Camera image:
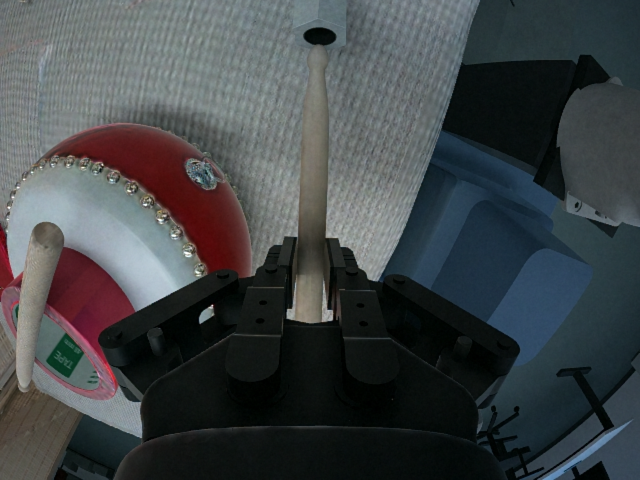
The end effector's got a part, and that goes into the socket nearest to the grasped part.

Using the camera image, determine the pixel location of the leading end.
[318, 45]
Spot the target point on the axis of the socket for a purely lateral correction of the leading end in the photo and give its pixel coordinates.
[319, 43]
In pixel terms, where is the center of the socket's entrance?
[319, 36]
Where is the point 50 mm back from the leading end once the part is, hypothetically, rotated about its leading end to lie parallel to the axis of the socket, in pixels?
[314, 115]
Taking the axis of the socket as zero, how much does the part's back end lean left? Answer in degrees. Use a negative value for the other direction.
-0.9
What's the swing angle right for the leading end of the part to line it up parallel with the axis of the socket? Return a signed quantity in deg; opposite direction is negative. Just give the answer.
+0.9
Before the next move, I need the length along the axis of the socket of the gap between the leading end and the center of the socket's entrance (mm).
5 mm
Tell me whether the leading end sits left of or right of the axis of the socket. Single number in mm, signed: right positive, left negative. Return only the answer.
0
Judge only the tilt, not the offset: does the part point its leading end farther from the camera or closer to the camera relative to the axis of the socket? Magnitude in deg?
closer, 1.2°
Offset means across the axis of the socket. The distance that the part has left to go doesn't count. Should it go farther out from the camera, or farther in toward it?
Farther in toward the camera, 3 mm.
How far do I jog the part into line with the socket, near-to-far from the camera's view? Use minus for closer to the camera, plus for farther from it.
-3 mm
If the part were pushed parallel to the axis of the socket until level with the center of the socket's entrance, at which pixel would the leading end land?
[319, 39]
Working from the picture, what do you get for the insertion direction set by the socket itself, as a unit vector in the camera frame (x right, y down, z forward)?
[0.05, -1.00, -0.02]
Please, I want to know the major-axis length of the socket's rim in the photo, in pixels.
31 px
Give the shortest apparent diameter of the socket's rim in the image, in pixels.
17 px
